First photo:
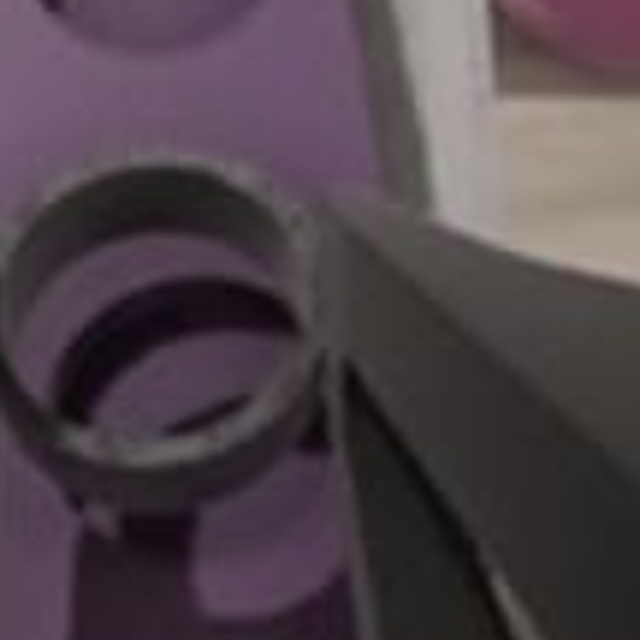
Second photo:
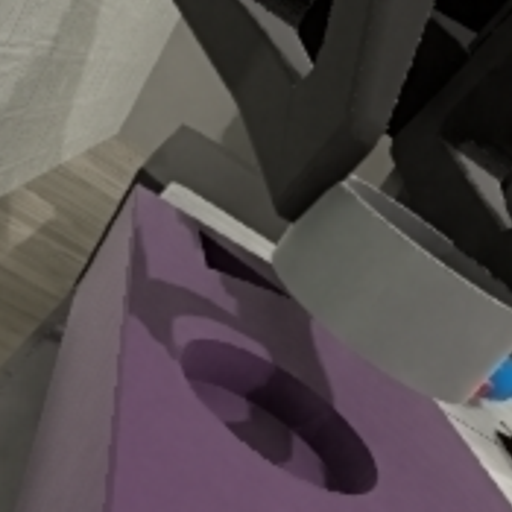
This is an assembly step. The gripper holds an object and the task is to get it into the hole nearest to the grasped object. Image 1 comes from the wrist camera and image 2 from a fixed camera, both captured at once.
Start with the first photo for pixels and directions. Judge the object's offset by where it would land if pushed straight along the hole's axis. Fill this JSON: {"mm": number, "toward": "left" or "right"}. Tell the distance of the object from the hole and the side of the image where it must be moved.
{"mm": 2, "toward": "right"}
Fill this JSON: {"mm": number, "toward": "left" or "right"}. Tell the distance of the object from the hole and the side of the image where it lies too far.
{"mm": 2, "toward": "left"}
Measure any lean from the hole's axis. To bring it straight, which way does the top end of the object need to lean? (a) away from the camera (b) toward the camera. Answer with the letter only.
b
